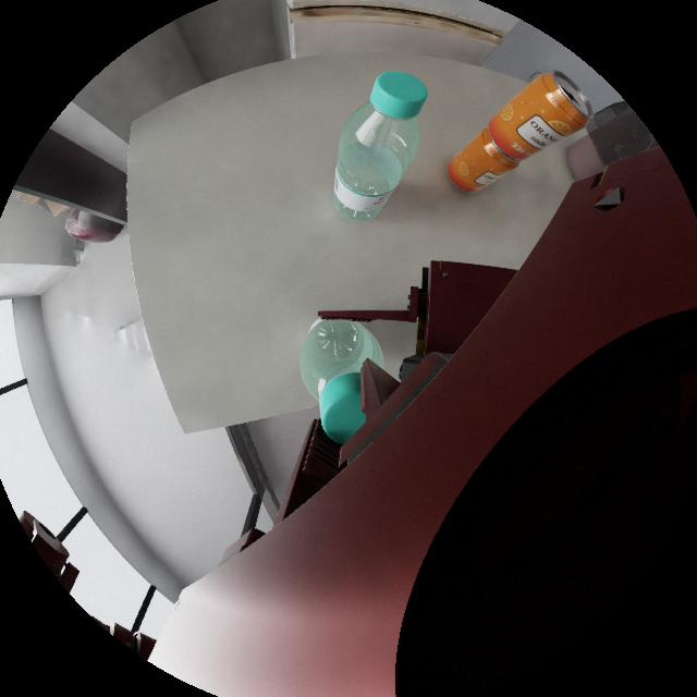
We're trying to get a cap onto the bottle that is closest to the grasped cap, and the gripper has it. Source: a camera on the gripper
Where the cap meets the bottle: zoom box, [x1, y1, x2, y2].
[300, 340, 410, 450]
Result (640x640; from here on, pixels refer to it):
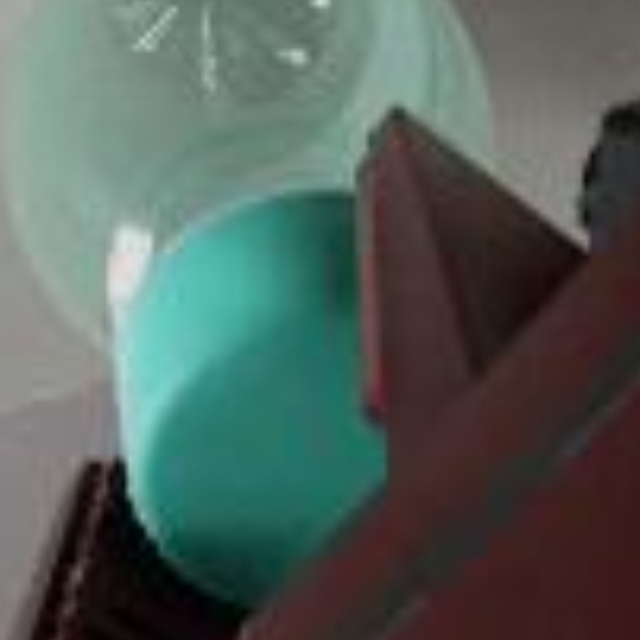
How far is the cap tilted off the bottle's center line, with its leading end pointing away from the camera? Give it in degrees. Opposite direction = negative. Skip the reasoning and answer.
-10.9
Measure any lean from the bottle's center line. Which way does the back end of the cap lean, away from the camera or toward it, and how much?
Away from the camera, 10.9 degrees.
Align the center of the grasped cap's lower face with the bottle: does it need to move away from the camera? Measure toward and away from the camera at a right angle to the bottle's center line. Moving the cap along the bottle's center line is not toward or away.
no
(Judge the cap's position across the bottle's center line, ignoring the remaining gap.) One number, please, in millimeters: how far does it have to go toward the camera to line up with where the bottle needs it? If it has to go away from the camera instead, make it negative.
+2.1 mm
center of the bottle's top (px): (288, 288)
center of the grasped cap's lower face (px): (307, 355)
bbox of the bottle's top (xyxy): [109, 115, 462, 448]
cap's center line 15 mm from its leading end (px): (333, 458)
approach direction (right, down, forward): [-0.10, -0.19, 0.98]
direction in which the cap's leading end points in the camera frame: [-0.12, -0.37, 0.92]
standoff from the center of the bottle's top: 11.6 mm
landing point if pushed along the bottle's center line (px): (293, 308)
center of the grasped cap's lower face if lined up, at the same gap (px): (301, 334)
